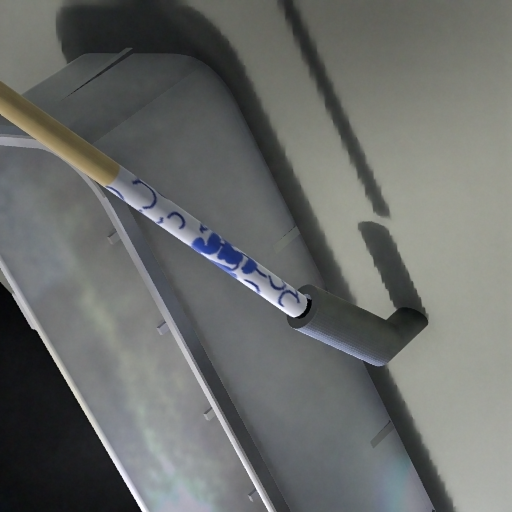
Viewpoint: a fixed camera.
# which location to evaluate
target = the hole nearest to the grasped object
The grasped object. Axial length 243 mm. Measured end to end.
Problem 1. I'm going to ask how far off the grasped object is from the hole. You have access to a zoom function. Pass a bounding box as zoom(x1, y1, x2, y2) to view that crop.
zoom(230, 220, 390, 380)
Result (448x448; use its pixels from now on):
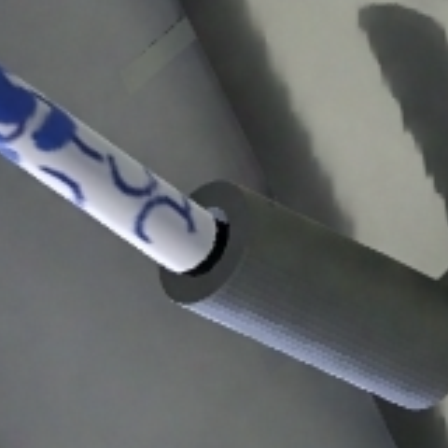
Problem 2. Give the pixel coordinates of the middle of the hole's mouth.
[203, 242]
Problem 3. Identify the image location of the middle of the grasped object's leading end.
[195, 245]
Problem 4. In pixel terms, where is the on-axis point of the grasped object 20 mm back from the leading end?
[62, 152]
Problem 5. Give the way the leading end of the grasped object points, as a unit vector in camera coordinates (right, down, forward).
[0.68, 0.48, 0.55]
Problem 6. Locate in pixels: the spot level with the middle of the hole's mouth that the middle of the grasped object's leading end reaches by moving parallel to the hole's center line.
[242, 267]
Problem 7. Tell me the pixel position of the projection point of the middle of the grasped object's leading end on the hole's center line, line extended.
[156, 220]
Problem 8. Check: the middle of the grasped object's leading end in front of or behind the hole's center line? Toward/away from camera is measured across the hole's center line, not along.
in front
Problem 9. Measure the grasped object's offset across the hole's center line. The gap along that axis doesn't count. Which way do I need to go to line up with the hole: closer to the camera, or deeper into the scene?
Deeper into the scene.
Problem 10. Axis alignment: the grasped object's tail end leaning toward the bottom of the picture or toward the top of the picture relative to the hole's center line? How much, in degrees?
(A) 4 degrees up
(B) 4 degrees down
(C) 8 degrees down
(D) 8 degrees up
D
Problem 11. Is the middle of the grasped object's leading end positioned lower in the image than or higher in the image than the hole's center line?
lower
